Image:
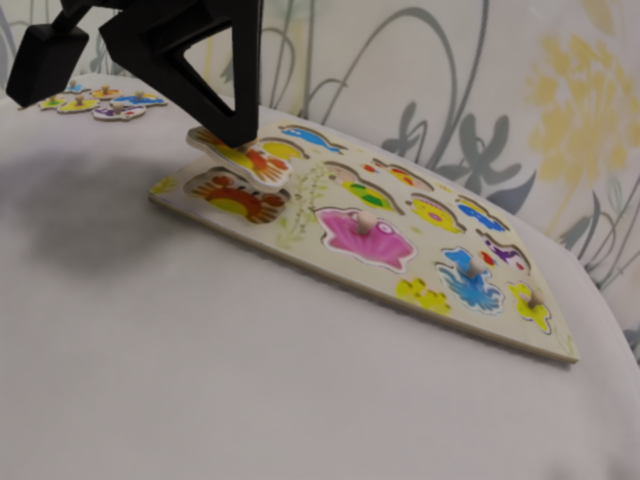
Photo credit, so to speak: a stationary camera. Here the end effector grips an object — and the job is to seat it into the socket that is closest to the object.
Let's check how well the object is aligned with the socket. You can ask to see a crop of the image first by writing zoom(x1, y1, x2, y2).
zoom(140, 70, 380, 310)
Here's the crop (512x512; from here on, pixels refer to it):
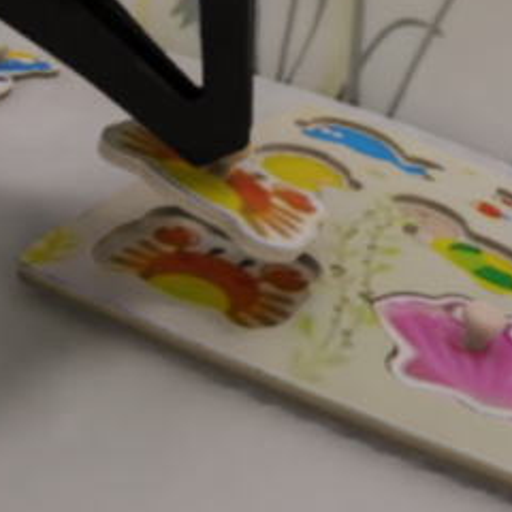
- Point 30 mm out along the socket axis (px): [228, 154]
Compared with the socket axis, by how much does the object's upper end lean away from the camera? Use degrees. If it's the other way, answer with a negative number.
0.1
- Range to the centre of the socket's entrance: 16.2 cm
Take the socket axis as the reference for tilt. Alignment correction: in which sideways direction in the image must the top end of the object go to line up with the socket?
Left
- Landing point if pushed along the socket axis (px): [202, 256]
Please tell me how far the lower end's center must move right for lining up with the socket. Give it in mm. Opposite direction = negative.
1.8
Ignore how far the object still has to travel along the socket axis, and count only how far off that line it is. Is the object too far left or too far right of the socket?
left
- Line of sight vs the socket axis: 59.6°
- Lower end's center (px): [215, 184]
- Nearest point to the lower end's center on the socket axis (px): [222, 185]
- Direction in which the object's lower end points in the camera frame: [-0.52, 0.70, 0.49]
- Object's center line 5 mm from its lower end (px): [223, 168]
